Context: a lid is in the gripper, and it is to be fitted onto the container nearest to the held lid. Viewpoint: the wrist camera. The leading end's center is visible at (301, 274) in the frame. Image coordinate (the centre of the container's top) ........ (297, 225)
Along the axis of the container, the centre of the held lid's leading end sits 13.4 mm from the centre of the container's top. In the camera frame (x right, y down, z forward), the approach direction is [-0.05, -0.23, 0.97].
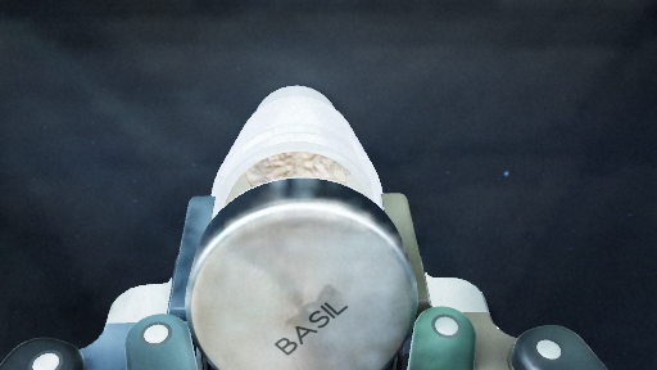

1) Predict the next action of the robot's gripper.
Swing the lid's tail end 9° nearer to the camera, pivoting on its leading end. Move the lid 0.63 cm nearer to the camera. Then slide it straight on.

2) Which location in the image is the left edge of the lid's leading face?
(194, 278)

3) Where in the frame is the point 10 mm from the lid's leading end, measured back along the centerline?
(302, 300)

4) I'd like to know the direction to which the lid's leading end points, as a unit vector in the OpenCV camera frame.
[-0.06, -0.38, 0.92]

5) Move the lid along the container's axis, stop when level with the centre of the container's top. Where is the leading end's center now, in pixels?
(300, 252)

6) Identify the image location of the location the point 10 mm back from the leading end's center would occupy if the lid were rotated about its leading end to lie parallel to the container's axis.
(302, 293)

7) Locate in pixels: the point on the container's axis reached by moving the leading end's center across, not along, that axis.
(298, 245)
